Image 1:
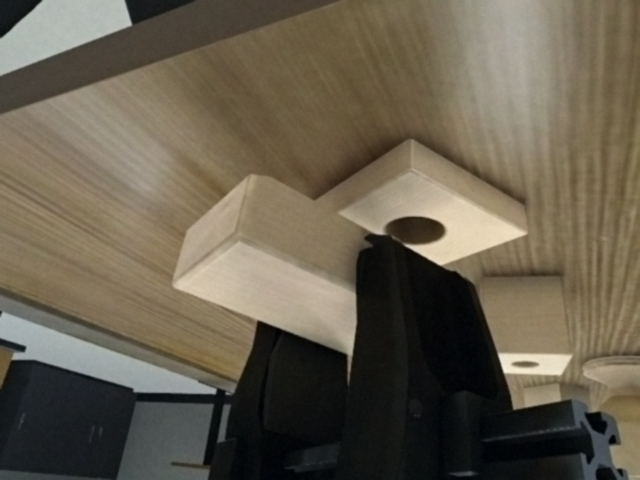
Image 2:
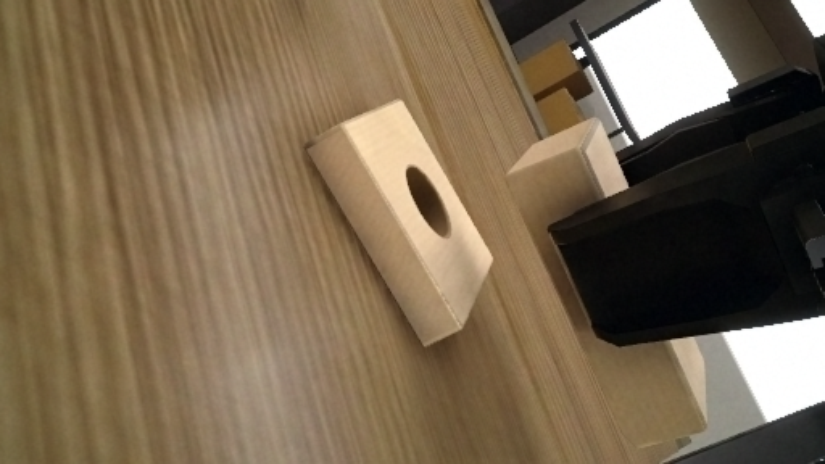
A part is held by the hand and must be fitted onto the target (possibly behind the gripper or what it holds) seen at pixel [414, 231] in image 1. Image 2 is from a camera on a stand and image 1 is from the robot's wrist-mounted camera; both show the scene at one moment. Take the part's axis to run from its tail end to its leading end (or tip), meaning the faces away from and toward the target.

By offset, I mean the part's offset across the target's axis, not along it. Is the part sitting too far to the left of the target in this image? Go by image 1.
Yes

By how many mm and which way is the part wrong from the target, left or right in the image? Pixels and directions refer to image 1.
22 mm left

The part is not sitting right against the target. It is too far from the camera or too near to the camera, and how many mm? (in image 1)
Too near to the camera, by 23 mm.

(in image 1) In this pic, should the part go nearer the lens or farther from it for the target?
Farther

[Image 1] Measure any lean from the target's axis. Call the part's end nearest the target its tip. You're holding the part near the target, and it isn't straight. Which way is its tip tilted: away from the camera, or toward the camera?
away

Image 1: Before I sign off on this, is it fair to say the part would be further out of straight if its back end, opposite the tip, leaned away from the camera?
No

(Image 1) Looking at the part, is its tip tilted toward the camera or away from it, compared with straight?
away
